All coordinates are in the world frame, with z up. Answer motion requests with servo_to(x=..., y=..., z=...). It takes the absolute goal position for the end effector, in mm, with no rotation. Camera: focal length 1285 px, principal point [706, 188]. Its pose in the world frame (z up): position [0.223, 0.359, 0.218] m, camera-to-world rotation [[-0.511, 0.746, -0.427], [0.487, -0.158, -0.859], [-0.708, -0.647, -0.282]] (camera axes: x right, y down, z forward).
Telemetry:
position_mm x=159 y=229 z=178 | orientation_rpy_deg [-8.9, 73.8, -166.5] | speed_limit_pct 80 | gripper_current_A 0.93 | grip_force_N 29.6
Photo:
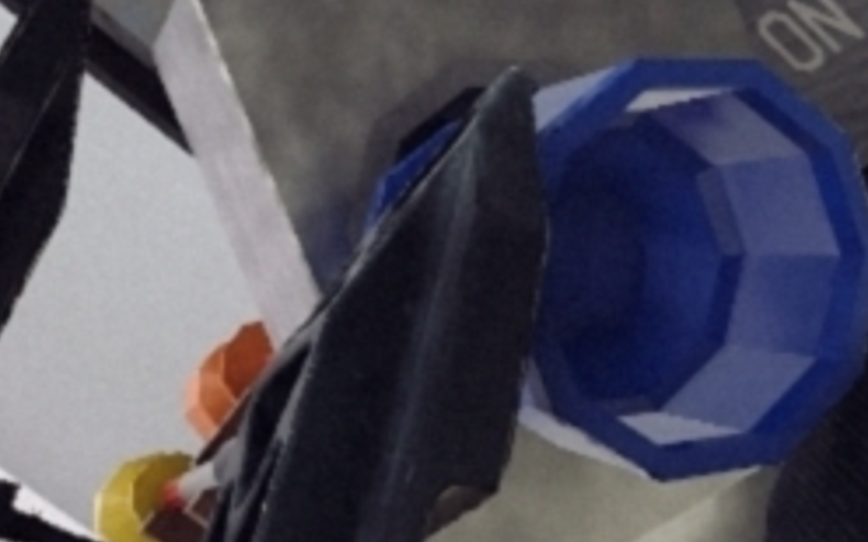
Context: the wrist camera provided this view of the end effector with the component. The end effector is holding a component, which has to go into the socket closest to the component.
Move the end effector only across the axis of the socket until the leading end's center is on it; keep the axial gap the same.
servo_to(x=150, y=229, z=178)
